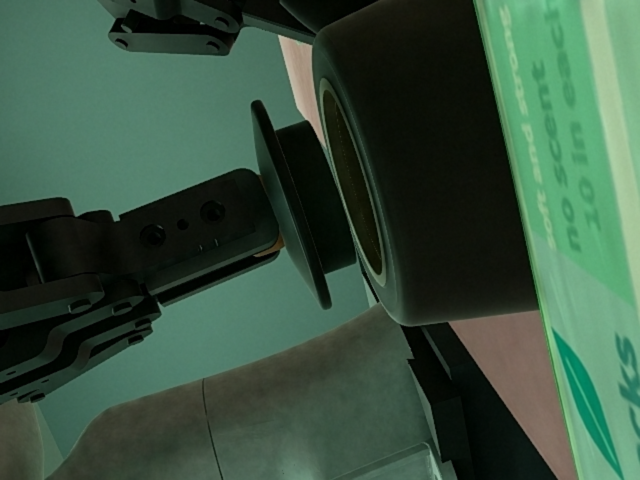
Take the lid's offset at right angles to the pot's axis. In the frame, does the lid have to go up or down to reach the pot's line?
It has to go up in the frame.
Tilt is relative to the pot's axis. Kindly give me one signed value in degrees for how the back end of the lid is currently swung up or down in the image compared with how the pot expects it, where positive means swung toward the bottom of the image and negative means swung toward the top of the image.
+3°
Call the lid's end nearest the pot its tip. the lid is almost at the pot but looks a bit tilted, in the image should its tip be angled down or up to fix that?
its tip should be angled down.
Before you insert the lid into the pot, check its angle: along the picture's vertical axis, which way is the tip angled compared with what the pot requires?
Up
